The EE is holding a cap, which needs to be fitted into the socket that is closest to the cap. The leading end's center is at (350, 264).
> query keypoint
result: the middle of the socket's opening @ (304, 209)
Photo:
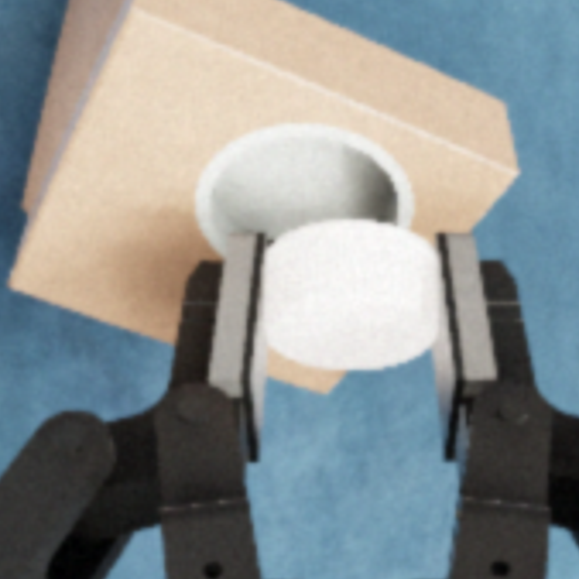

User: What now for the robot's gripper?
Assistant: Tilt the cap's tail end 15 degrees closer to the camera, pivoting on its leading end. Move the cap 8.9 mm left. Then slide it straight in.
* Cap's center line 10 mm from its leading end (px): (350, 313)
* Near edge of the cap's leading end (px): (352, 219)
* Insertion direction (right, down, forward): [-0.01, -0.65, 0.76]
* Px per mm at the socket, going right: 5.1
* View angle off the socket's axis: 43 degrees
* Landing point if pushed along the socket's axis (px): (349, 206)
